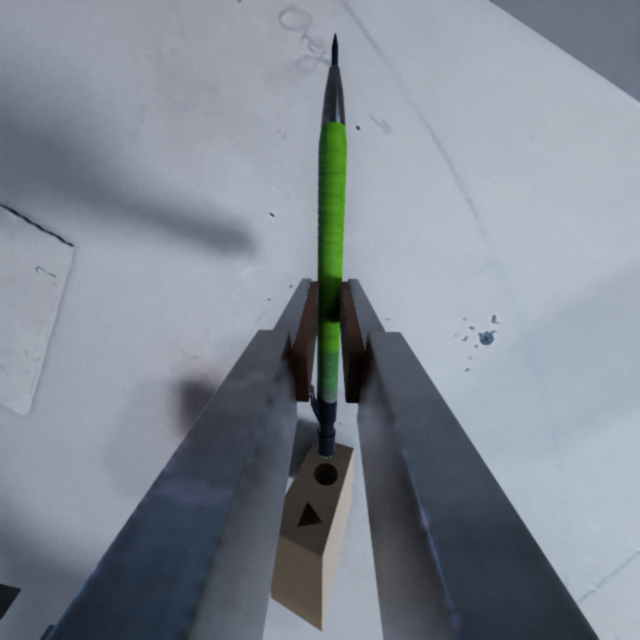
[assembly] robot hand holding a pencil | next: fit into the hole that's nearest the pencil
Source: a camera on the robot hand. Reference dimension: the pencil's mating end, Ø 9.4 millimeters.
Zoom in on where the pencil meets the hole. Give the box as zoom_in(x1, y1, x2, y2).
zoom_in(240, 370, 420, 550)
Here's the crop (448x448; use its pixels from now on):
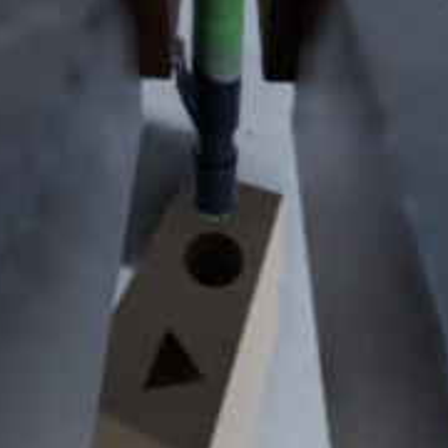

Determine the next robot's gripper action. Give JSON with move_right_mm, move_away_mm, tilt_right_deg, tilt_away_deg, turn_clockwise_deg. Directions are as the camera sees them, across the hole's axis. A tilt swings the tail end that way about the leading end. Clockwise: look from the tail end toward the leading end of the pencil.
{"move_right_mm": 0.2, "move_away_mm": 5.7, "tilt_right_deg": 0, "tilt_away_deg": 6, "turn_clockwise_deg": 0}
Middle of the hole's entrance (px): [213, 258]
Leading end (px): [213, 199]
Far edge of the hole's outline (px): [214, 232]
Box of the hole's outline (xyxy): [184, 232, 243, 287]
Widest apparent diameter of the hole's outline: 60 px
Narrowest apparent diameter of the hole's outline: 55 px
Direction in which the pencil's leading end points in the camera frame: [-0.01, 0.96, 0.29]
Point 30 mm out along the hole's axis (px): [215, 141]
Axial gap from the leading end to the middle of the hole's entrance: 20.9 mm
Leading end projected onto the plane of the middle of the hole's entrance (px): [212, 282]
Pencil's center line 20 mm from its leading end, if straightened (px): [215, 113]
